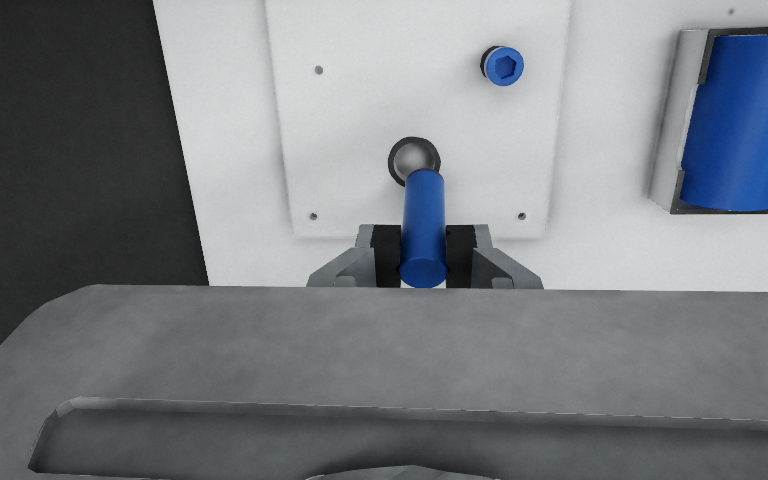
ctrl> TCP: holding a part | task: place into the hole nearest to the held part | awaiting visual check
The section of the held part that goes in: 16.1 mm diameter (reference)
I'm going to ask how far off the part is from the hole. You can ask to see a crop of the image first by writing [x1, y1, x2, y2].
[310, 70, 540, 300]
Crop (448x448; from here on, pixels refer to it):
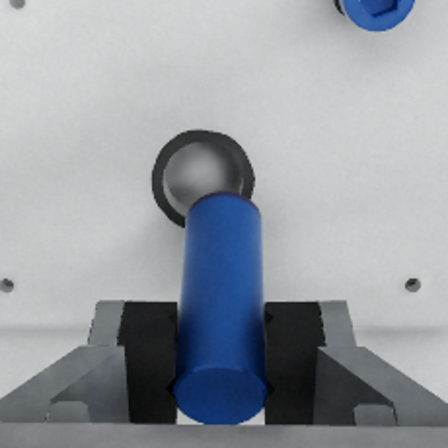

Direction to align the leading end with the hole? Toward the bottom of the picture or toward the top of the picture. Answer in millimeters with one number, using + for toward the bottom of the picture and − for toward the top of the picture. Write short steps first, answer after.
Leading end at (223, 221), hole at (202, 182)
Gap along the axis ≈ 5.0 mm
Pushed straight in, it lands at (223, 215)
Its miss has a component of 32.6 px toward the bottom of the picture
Scale that way ≈ 4.57 px/mm
Offset = 32.6 / 4.57 = 7.1 mm
So: -7.1

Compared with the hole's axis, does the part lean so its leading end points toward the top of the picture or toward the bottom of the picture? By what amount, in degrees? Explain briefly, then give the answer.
Leading end at (223, 221)
30 mm back along its center line: (221, 317)
If it were straight, that would be at (222, 267)
The difference has a component of 53.1 px toward the bottom of the picture
At about 5.12 px/mm, that's 53.1 / 5.12 = 10.4 mm
Its tail end leans asin(10.4 / 30) = 20° that way, so its leading end points toward the top of the picture
So: Up, 20°
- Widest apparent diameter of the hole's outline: 81 px
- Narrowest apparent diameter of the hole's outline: 78 px
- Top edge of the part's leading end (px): (225, 189)
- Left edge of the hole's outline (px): (162, 181)
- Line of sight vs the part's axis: 36°
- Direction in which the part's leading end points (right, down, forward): [0.08, -0.68, 0.73]
